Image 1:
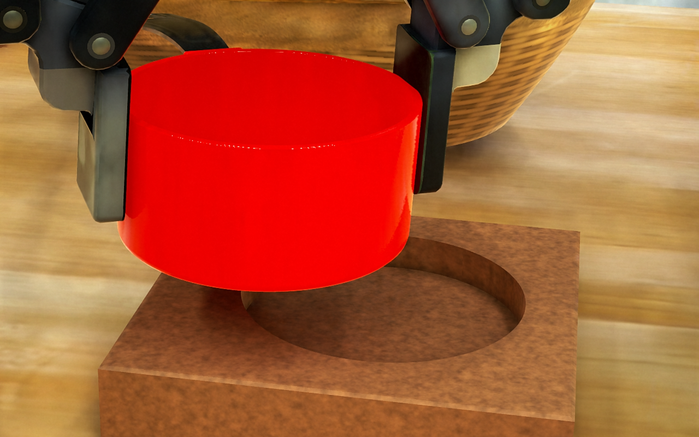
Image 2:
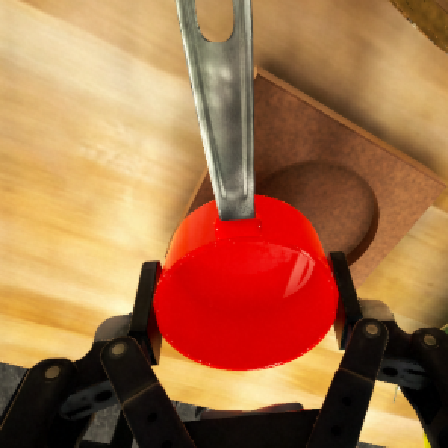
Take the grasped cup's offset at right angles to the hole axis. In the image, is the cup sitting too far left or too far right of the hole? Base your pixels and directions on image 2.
Left
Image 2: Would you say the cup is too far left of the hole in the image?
Yes
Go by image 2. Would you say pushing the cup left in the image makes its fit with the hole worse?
Yes
